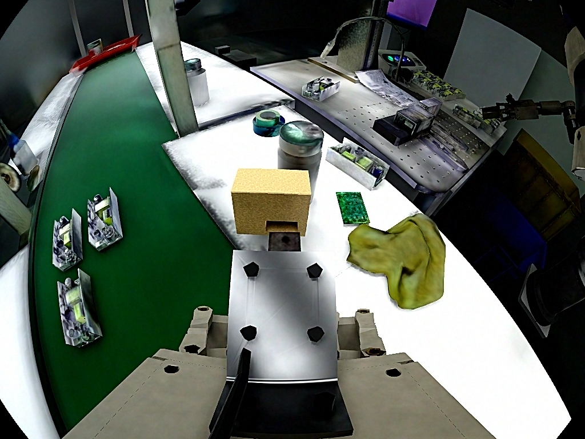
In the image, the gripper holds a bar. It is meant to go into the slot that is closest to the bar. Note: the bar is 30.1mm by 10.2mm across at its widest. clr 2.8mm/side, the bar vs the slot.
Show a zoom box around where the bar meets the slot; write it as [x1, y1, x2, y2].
[230, 180, 330, 280]
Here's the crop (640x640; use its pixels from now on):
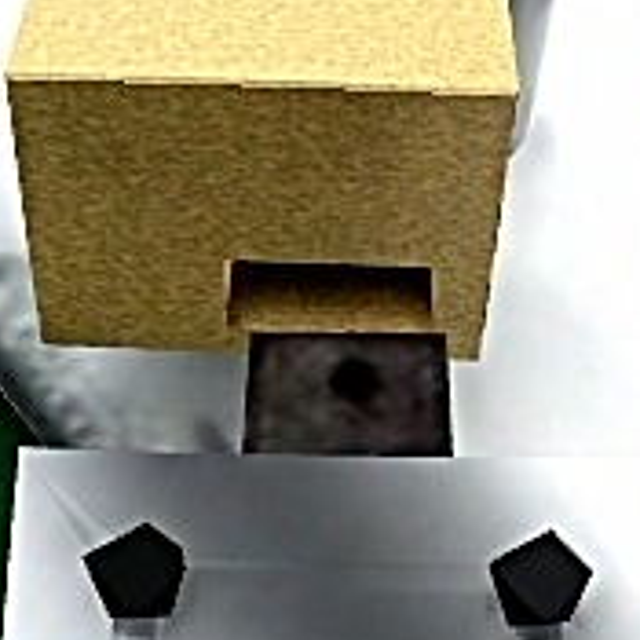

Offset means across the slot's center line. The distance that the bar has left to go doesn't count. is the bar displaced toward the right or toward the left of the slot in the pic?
toward the right

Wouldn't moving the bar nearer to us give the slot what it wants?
No

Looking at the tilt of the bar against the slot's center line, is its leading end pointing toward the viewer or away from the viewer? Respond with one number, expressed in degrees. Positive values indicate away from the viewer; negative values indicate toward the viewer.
0
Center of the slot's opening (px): (331, 298)
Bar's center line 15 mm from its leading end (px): (347, 429)
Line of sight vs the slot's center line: 45°
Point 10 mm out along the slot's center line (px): (329, 341)
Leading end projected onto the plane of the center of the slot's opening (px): (349, 263)
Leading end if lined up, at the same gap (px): (328, 390)
